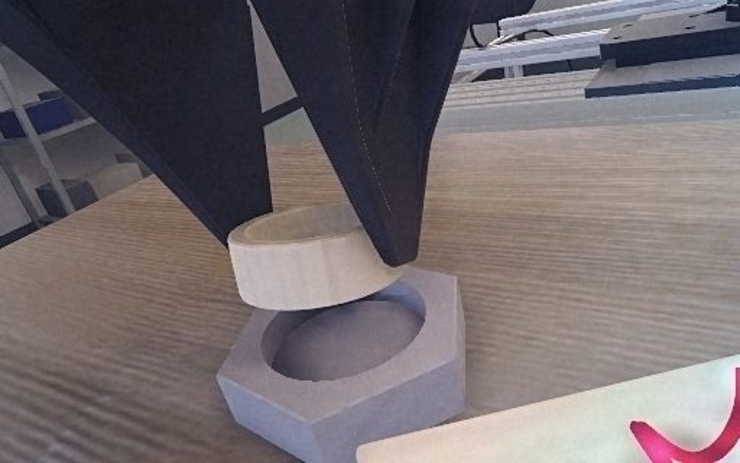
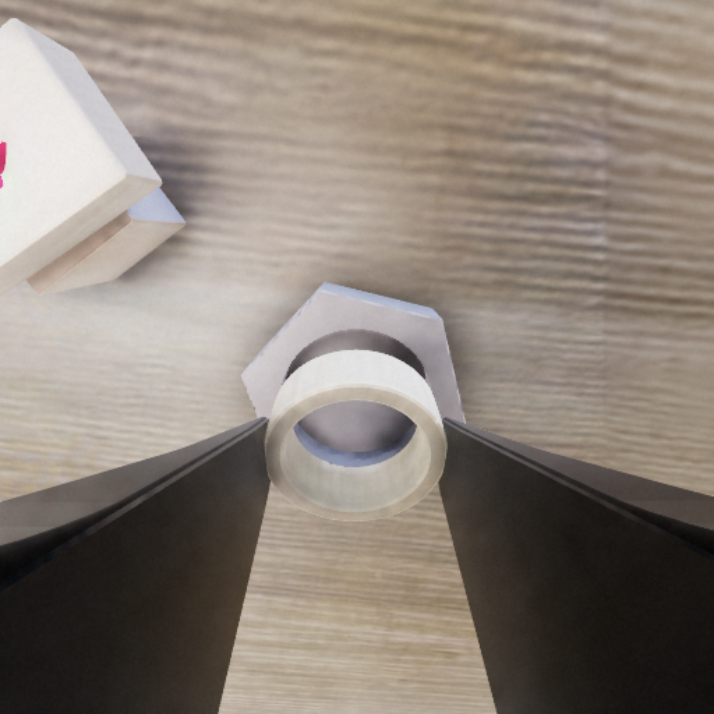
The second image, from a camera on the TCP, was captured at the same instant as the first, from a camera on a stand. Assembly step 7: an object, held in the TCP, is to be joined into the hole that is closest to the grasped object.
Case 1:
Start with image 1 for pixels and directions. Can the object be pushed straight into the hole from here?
No. Swing the object's back end 6.3 degrees left and 9.0 degrees to the near side, pivoting on its leading end. Shift the object 1.1 mm right and 2.0 mm to the far side. Then slide it straight in.

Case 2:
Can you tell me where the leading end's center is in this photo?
(323, 275)

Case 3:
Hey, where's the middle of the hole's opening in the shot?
(342, 321)

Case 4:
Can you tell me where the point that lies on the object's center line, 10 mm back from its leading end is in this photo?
(317, 237)

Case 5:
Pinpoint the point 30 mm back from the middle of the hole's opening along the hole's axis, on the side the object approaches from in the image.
(313, 223)

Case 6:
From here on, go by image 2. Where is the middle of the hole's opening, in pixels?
(356, 402)

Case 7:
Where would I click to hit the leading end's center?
(355, 420)

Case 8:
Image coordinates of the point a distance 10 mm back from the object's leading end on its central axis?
(355, 446)

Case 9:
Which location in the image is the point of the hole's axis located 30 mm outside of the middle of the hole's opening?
(356, 457)

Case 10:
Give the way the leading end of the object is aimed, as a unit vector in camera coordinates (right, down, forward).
[-0.01, -0.49, 0.87]

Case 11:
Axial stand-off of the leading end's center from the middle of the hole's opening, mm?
16.4 mm

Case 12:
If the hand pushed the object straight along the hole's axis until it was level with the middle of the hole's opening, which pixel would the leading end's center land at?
(355, 395)

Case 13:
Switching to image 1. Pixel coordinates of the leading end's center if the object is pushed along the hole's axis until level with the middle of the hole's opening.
(339, 327)
